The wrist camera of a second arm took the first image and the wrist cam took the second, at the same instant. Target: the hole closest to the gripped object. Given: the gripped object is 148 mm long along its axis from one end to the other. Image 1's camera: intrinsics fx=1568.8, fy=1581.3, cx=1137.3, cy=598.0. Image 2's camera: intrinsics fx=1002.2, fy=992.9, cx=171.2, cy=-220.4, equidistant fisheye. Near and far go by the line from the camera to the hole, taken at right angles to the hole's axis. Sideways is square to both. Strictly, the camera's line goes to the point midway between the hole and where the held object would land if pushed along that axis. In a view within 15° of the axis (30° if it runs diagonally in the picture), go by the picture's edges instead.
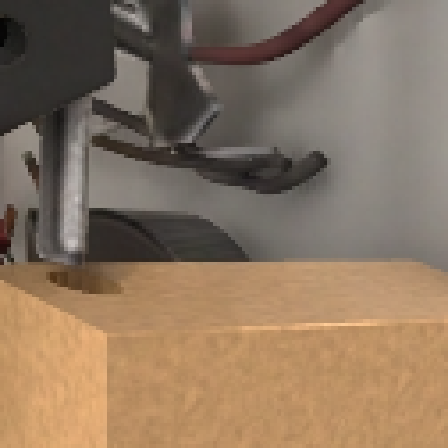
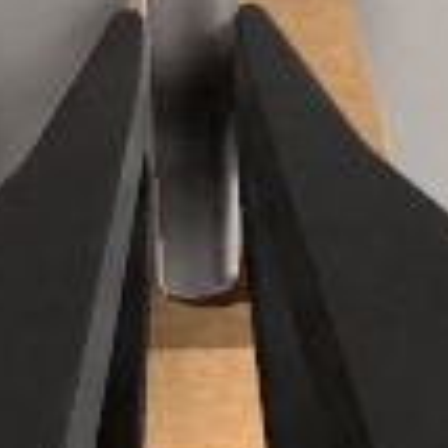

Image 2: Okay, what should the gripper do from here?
Swing the gripped object's back end 3° closer to the camera, pivoting on its leading end. Shift the gripped object 2.1 mm right and 3.0 mm farther from the camera. Then push it straight in.
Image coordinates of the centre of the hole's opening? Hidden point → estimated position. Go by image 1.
[85, 283]
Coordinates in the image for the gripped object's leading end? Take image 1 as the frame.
[60, 266]
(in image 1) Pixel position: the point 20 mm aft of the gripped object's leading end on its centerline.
[65, 148]
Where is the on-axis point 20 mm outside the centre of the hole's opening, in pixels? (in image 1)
[85, 165]
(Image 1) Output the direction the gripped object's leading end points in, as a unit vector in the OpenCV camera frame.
[-0.24, 0.93, 0.29]
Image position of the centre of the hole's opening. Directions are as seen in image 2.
[211, 279]
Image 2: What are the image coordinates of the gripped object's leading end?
[196, 287]
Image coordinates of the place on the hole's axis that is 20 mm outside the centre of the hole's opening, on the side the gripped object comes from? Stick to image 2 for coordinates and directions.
[211, 187]
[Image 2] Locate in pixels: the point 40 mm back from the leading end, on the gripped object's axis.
[188, 61]
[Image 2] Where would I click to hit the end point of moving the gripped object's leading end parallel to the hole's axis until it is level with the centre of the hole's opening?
[196, 296]
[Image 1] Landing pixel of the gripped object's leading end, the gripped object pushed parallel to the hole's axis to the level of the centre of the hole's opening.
[60, 280]
